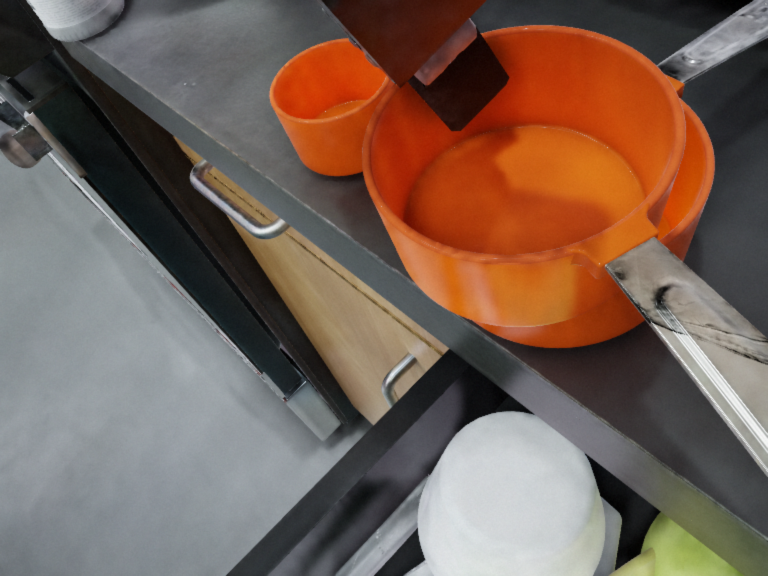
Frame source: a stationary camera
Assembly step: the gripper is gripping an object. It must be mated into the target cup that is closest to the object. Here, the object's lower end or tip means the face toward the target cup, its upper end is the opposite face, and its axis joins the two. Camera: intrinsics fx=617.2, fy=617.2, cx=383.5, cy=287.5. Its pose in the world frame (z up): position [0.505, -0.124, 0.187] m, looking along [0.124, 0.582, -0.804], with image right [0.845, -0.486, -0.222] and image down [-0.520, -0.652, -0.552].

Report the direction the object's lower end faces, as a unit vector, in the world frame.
[0.03, 0.05, -1.00]
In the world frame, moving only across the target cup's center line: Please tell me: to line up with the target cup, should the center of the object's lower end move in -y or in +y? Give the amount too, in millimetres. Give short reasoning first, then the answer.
Move right ≈ 10.2 mm, along [0.80, -0.59, 0.00]
Move away from the camera ≈ 26.6 mm, along [0.59, 0.80, 0.00]
y: 10.2 × -0.59 + 26.6 × 0.8 = 15.3 mm
=> 15.3 mm +y
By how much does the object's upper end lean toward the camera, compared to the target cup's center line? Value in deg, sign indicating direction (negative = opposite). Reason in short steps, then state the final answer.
Lower end at x=519, y=217
30 mm back along its center line: x=514, y=142
If it were straight, that would be at x=514, y=136
The difference has a component of 5.3 px toward the camera
At about 2.93 px/mm, that's 5.3 / 2.93 = 1.8 mm
Its upper end leans asin(1.8 / 30) = 3° that way, so its lower end points away from the camera
=> +3
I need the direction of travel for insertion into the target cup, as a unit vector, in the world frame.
[0.00, 0.00, -1.00]
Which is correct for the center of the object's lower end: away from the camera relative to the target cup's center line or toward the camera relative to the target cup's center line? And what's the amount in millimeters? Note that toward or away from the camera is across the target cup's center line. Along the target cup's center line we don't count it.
26.6 mm toward
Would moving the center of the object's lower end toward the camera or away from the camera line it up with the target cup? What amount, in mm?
26.6 mm away
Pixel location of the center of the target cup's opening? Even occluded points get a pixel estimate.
x=553, y=157
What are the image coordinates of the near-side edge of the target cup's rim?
x=559, y=271
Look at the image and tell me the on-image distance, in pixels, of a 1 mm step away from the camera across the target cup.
2.4
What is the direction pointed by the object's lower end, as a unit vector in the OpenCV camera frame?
[0.23, 0.50, 0.84]
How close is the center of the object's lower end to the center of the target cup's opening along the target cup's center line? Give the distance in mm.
4.7 mm
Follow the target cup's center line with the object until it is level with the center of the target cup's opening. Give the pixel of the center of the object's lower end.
x=520, y=227
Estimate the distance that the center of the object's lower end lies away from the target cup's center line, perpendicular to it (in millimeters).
28.5
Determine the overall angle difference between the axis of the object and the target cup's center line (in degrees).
3
